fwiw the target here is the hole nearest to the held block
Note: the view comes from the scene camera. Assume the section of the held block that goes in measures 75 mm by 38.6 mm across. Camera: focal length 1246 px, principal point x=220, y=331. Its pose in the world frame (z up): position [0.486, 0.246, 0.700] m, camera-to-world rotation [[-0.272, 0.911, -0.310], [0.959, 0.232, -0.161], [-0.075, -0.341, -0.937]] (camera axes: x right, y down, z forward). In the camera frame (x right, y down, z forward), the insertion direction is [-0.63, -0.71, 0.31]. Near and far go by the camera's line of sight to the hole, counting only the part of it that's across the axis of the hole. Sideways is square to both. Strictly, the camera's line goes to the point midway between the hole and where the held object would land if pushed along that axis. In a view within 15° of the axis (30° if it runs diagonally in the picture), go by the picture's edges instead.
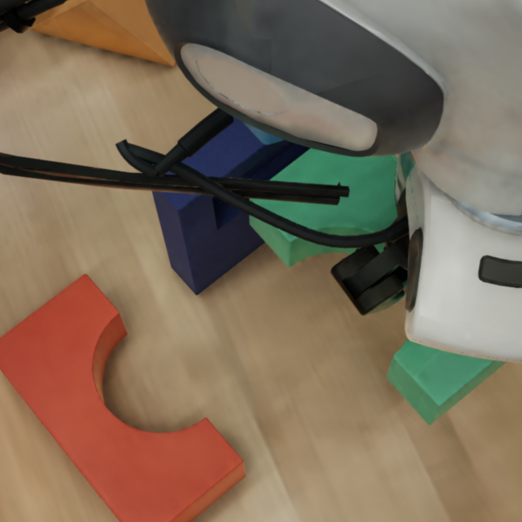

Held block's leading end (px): x=300, y=169
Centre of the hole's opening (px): x=268, y=173
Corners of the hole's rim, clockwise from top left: x=212, y=198, x=320, y=115, x=319, y=151, x=217, y=230
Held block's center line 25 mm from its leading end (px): x=329, y=201
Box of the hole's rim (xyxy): [212, 115, 320, 230]
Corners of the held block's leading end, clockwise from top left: x=247, y=194, x=353, y=113, x=349, y=146, x=248, y=223
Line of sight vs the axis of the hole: 68.2°
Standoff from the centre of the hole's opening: 15.1 mm
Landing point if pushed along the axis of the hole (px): x=282, y=151
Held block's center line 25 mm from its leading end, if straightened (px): x=330, y=200

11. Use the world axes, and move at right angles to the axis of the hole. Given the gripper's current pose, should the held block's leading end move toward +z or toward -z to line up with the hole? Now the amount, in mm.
12.9 mm -z

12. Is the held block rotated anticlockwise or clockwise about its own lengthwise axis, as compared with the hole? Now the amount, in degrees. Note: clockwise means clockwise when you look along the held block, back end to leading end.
0.1° clockwise

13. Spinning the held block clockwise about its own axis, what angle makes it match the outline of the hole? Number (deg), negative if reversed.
-0.1

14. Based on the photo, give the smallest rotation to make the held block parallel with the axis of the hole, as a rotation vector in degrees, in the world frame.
[2, -1, 0]

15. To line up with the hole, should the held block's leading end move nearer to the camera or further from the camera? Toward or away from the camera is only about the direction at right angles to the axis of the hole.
Further

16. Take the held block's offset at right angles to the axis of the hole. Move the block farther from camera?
Yes

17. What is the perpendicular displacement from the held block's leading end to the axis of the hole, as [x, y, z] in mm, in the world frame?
[9.1, -6.3, -12.9]

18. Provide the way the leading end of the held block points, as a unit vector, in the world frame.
[-0.58, -0.82, 0.04]

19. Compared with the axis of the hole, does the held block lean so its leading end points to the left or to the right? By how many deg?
1.2° right

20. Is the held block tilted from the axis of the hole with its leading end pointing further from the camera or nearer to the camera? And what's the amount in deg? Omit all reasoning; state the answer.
2.3° nearer
